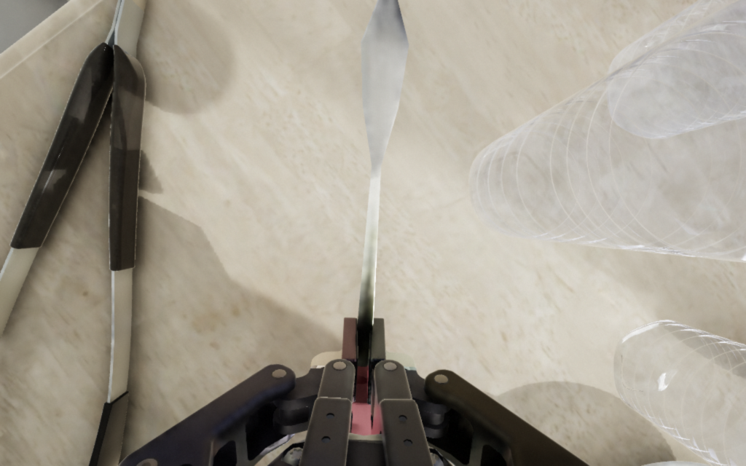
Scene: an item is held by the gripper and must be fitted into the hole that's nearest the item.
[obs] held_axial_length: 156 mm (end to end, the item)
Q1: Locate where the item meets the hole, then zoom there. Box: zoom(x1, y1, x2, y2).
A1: zoom(320, 320, 420, 420)
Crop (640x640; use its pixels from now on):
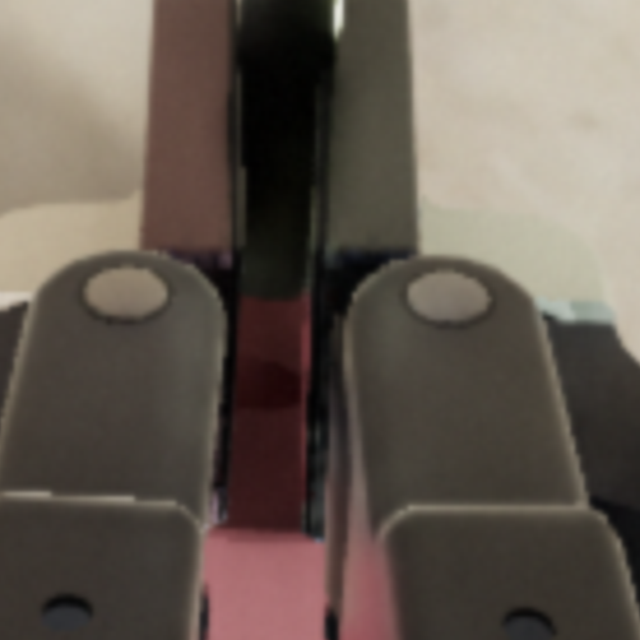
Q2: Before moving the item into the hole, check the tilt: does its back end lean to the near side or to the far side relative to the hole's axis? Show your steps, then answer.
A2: Leading end at (270, 296)
10 mm back along its center line: (278, 174)
If it were straight, that would be at (278, 183)
The difference has a component of 9.5 px to the far side
At about 8.56 px/mm, that's 9.5 / 8.56 = 1.1 mm
Its back end leans asin(1.1 / 10) = 6° that way, so its leading end points to the near side
Final answer: Far side
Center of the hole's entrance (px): (235, 381)
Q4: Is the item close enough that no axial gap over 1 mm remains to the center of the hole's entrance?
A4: No
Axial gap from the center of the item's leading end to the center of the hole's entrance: 9.4 mm
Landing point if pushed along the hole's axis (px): (262, 398)
